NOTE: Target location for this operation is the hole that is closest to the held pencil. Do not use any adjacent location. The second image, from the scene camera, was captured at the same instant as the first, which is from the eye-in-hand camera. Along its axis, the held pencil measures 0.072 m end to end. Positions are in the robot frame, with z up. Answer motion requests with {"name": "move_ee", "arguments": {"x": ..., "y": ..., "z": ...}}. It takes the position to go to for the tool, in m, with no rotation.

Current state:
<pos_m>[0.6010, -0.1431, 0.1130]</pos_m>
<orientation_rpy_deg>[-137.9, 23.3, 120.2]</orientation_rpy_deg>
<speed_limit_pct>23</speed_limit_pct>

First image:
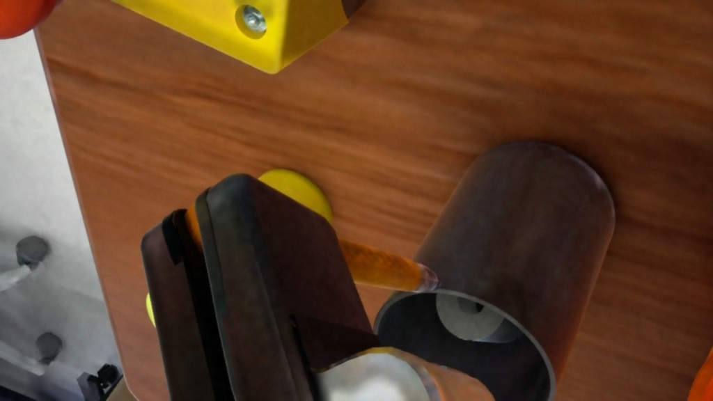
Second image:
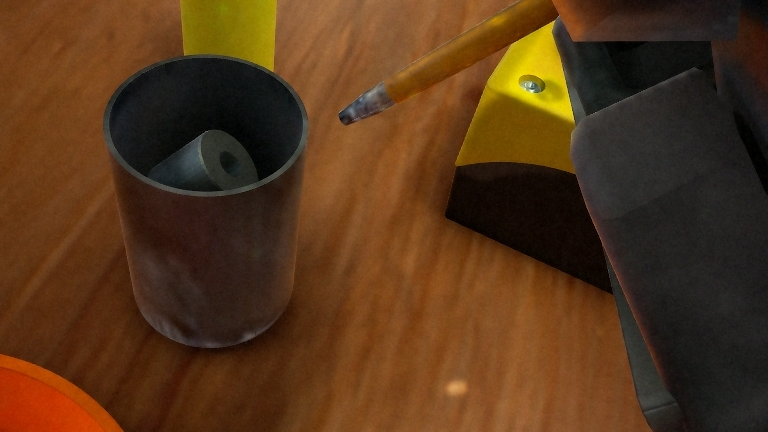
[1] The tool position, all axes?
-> [0.6010, -0.1431, 0.1130]
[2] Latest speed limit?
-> 23%
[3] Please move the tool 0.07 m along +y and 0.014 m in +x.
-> {"name": "move_ee", "arguments": {"x": 0.6150, "y": -0.0731, "z": 0.1130}}
